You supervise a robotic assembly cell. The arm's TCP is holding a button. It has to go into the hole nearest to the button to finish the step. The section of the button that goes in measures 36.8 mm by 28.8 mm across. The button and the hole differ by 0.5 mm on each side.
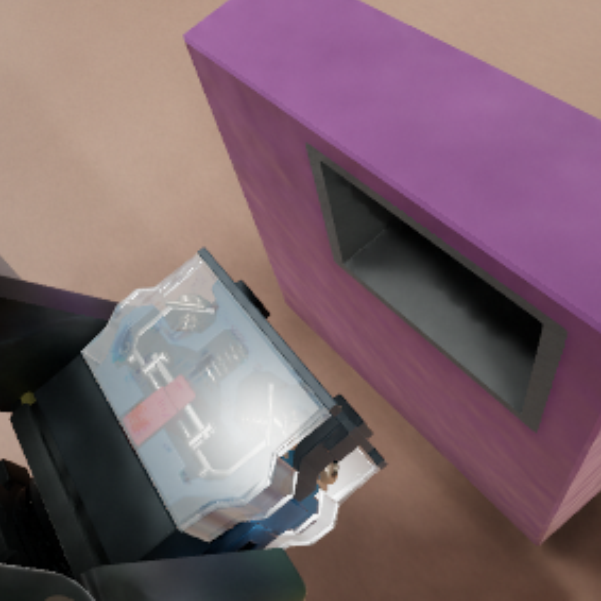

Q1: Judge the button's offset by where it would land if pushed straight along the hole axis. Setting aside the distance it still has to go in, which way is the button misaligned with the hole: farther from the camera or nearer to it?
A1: Farther
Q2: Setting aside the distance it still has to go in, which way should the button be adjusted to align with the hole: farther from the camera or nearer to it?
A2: Nearer
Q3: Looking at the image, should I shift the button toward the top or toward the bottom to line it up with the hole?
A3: Shift it toward the bottom of the image.
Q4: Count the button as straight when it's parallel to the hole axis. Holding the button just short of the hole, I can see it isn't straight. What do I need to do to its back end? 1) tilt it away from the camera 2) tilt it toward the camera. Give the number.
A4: 2
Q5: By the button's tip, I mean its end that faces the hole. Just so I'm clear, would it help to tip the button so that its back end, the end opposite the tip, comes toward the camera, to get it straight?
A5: Yes
